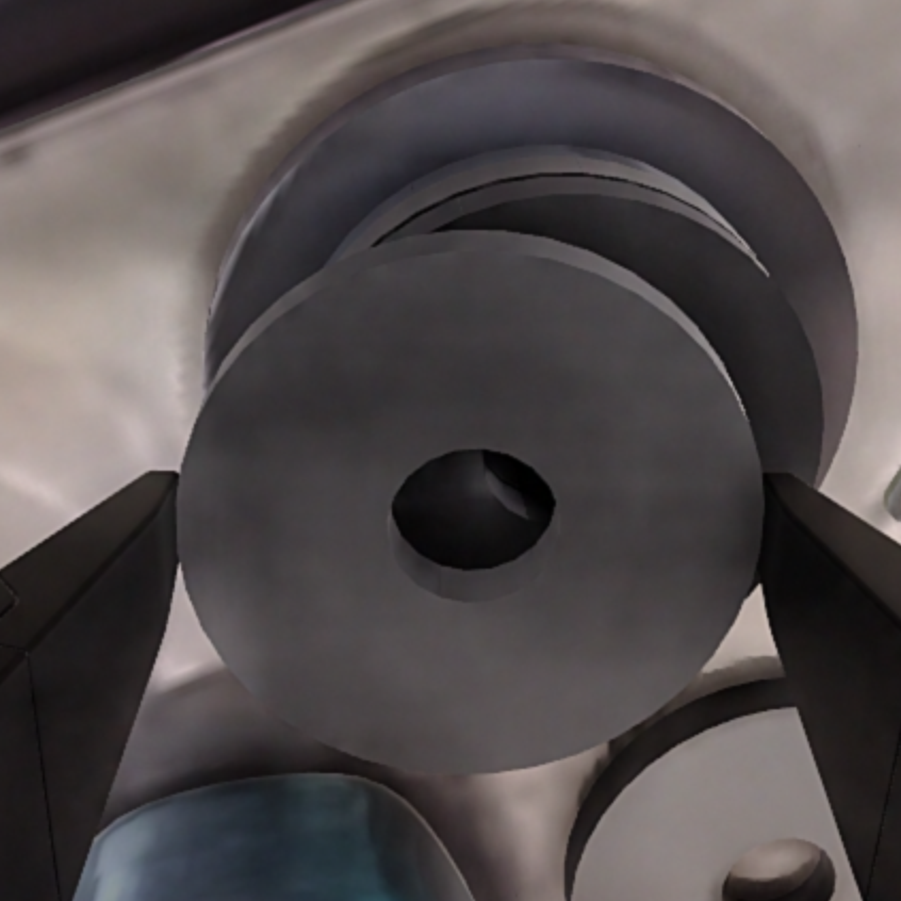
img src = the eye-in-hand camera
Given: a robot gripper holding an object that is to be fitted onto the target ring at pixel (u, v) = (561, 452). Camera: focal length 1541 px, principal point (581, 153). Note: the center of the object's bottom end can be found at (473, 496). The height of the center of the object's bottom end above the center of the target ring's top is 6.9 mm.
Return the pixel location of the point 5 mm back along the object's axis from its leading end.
(473, 516)
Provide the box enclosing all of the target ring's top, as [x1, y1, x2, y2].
[284, 193, 824, 688]
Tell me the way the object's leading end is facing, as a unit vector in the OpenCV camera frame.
[-0.08, -0.28, 0.96]
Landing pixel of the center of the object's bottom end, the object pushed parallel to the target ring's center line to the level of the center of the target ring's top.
(468, 471)
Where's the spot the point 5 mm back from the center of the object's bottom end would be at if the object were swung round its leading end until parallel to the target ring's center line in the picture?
(477, 516)
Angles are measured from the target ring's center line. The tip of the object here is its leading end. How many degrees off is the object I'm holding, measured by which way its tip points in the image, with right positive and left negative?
5°
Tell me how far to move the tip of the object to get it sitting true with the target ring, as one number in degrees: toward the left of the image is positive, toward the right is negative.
5°
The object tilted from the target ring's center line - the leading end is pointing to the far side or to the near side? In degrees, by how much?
1° to the far side
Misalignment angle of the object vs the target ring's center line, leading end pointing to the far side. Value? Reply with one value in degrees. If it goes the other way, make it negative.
+1
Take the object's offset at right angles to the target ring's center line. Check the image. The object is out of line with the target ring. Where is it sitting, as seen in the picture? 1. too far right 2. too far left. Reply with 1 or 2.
2
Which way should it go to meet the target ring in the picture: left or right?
Right
